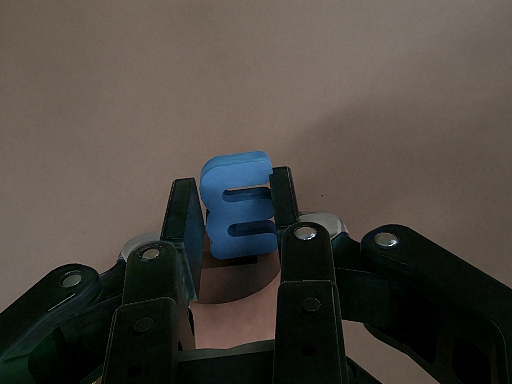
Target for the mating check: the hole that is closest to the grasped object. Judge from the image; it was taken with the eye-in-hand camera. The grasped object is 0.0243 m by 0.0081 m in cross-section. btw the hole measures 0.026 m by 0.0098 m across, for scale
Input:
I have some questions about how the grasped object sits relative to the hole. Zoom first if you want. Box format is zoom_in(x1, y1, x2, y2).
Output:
zoom_in(120, 120, 330, 330)
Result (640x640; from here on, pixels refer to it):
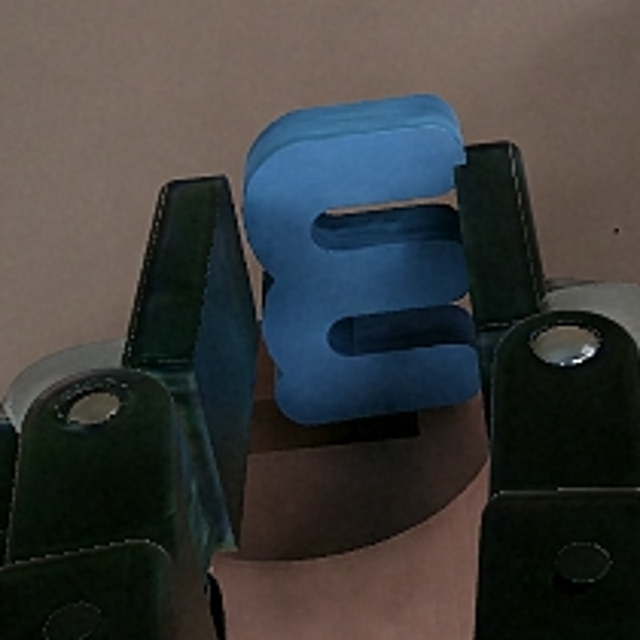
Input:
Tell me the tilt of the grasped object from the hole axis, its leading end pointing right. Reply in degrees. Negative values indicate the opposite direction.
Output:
0
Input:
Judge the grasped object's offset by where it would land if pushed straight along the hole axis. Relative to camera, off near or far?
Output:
Far
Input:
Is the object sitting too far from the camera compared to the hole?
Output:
Yes
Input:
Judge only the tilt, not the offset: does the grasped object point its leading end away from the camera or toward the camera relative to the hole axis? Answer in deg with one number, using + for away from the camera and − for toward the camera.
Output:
0
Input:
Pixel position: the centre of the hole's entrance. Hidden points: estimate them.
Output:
(306, 421)
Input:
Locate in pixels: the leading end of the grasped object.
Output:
(381, 396)
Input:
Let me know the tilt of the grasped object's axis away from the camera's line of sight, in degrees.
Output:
53°
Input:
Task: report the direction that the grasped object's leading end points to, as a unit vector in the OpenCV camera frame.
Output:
[0.09, 0.86, 0.51]
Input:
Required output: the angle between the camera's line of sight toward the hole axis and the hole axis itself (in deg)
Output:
52°
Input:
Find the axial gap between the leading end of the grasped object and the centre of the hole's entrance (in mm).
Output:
0.7 mm
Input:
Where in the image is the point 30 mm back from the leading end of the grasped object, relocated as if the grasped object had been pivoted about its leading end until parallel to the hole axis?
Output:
(352, 173)
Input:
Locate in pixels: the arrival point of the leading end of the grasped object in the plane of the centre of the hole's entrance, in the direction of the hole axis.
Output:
(382, 401)
